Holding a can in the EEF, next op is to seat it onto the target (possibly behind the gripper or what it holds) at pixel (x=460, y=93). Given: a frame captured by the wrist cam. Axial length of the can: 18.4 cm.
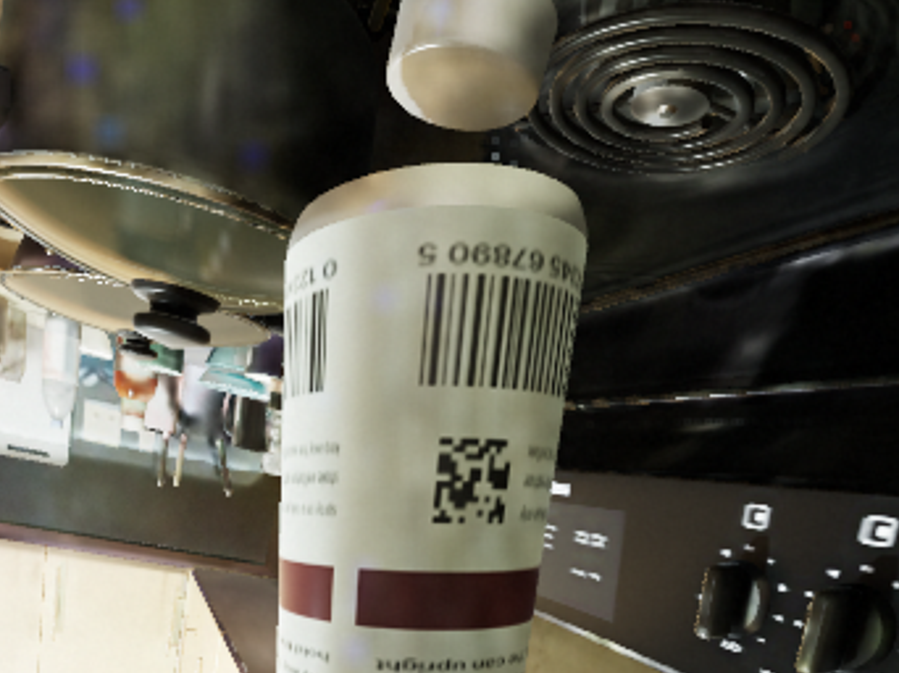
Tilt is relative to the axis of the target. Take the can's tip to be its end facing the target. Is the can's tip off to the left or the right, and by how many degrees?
The left, 10°
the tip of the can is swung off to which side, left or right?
left
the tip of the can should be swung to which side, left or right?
right
